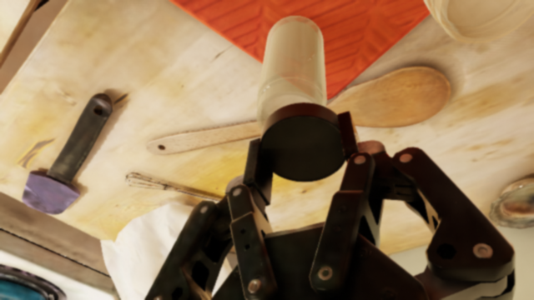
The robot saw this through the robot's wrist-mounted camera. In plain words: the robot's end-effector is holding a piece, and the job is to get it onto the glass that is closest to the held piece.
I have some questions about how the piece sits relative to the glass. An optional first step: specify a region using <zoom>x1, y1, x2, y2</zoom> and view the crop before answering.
<zoom>240, 60, 400, 220</zoom>
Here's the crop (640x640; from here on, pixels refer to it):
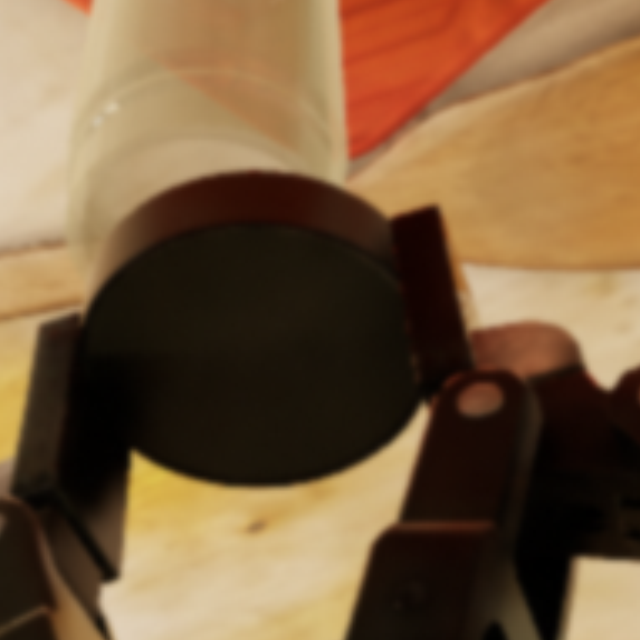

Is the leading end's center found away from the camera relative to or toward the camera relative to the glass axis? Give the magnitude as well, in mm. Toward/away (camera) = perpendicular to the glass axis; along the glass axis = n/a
4.0 mm toward

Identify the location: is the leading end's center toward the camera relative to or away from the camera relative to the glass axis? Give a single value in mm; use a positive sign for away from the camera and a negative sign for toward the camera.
-4.0

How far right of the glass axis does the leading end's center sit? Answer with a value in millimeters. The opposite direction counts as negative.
8.4

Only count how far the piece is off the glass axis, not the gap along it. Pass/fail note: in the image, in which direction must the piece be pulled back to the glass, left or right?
Left

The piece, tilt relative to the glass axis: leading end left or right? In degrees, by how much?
0°

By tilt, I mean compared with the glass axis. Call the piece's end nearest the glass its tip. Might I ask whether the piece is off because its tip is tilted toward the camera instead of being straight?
No

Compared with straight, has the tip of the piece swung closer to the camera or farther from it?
farther

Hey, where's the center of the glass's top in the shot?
(201, 238)

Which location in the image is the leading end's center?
(254, 312)

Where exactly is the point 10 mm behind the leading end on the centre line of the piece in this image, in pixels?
(253, 356)

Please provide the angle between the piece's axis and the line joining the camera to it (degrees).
39

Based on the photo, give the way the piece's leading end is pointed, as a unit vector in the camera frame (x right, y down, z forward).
[0.09, -0.66, 0.75]

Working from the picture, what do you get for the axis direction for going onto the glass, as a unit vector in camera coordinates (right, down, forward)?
[0.09, -0.71, 0.70]

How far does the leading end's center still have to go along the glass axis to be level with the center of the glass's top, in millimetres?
21.4 mm

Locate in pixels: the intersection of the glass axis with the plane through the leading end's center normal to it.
(196, 330)

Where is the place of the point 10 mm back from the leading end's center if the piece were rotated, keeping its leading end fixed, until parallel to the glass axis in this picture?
(253, 360)

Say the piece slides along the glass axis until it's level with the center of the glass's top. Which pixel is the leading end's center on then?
(255, 220)
